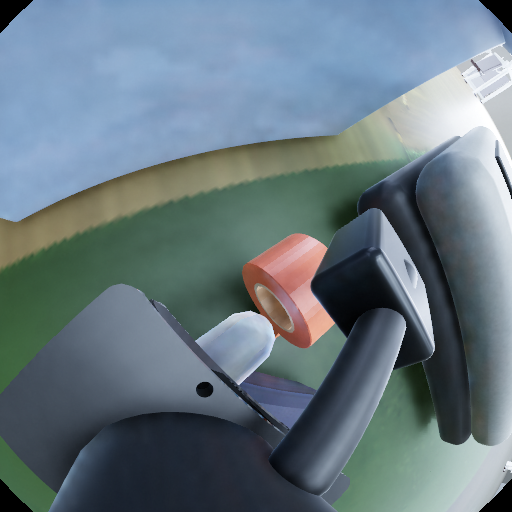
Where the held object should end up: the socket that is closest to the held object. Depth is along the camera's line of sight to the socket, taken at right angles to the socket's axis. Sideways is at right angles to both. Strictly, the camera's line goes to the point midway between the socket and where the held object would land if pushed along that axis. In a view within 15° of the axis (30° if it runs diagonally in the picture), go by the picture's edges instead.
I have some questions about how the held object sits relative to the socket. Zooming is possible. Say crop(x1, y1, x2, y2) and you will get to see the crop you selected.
crop(200, 230, 350, 380)
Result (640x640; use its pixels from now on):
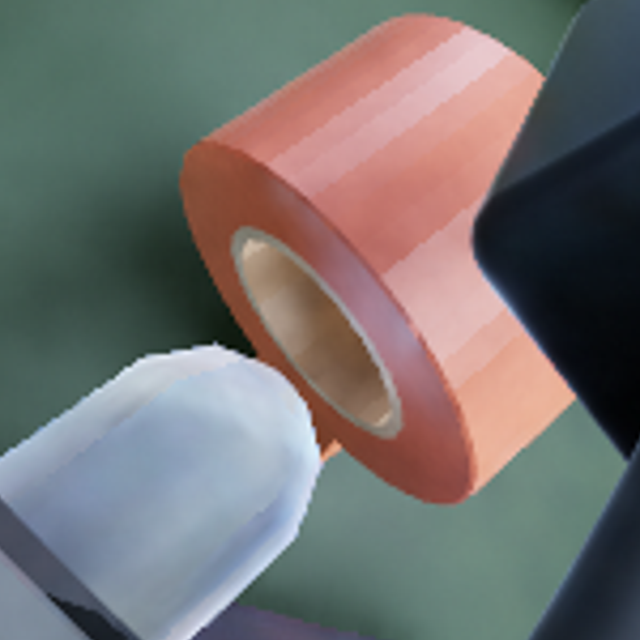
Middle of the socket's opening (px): (313, 335)
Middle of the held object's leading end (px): (285, 390)
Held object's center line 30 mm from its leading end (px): (128, 521)
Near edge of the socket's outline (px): (342, 310)
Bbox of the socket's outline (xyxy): [241, 241, 389, 425]
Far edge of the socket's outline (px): (289, 355)
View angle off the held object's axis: 76.6°
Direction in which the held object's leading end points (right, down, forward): [0.75, -0.55, 0.37]
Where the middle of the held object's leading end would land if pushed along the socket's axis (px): (333, 353)
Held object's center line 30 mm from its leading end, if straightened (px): (120, 511)
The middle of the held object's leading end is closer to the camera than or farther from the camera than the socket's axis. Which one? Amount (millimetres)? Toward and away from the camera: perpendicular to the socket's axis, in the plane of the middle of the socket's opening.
Closer, 2.7 mm
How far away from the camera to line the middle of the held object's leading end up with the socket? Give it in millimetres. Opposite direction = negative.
2.7
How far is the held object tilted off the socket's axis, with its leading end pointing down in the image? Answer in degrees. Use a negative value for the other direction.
-3.4
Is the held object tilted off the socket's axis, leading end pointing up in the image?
Yes
